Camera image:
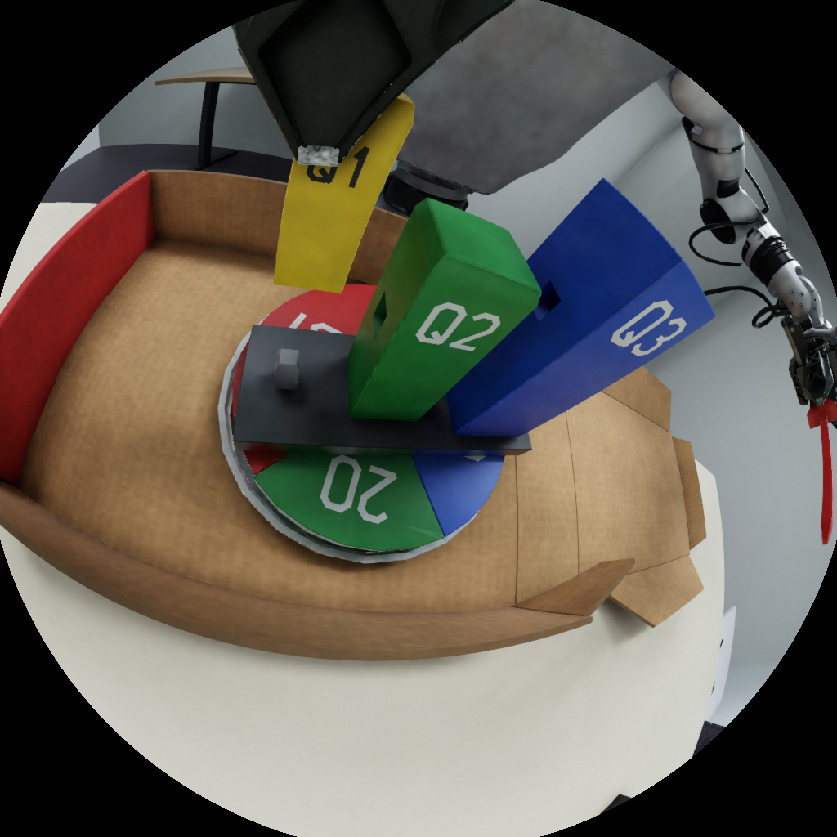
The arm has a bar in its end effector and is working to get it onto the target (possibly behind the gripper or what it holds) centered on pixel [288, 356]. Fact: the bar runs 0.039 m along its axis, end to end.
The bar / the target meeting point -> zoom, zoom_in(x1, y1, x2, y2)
zoom_in(200, 70, 510, 380)
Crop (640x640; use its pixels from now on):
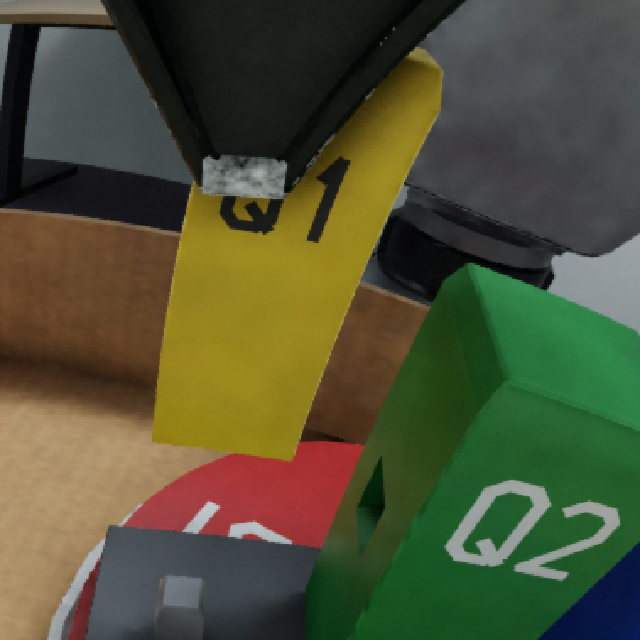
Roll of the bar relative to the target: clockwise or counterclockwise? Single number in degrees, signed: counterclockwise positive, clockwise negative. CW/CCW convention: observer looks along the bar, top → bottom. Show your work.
Across its bottom, its midline runs from [164, 399] to [295, 418]
Matched to the target, that would run from [164, 399] to [295, 418]
So it's rolled about 0°
So: 0
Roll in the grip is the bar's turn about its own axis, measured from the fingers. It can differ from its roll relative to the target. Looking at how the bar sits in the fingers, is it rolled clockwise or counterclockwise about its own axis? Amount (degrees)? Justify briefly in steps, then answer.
Across its bottom, its midline runs from [164, 399] to [295, 418]
Square in the fingers, that would run from [164, 397] to [295, 420]
So it's rolled about 2° counterclockwise
So: Counterclockwise, 2°
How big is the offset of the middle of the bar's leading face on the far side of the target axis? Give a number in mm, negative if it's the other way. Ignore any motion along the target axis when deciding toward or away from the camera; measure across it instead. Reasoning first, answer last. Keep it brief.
Bottom at [230, 408], target at [182, 591]
Gap along the axis ≈ 25.1 mm
Pushed straight on, it lands at [204, 553]
Its miss has a component of 39.9 px to the far side
Scale that way ≈ 6.2 px/mm
Offset = 39.9 / 6.2 = 6.4 mm
So: 6.4
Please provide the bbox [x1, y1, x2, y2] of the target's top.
[157, 571, 206, 612]
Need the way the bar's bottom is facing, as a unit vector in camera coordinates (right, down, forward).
[-0.41, 0.38, 0.83]
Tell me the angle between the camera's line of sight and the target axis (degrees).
34°
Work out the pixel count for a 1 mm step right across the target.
7.6
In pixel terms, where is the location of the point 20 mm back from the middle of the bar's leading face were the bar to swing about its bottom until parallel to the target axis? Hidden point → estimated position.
[274, 236]
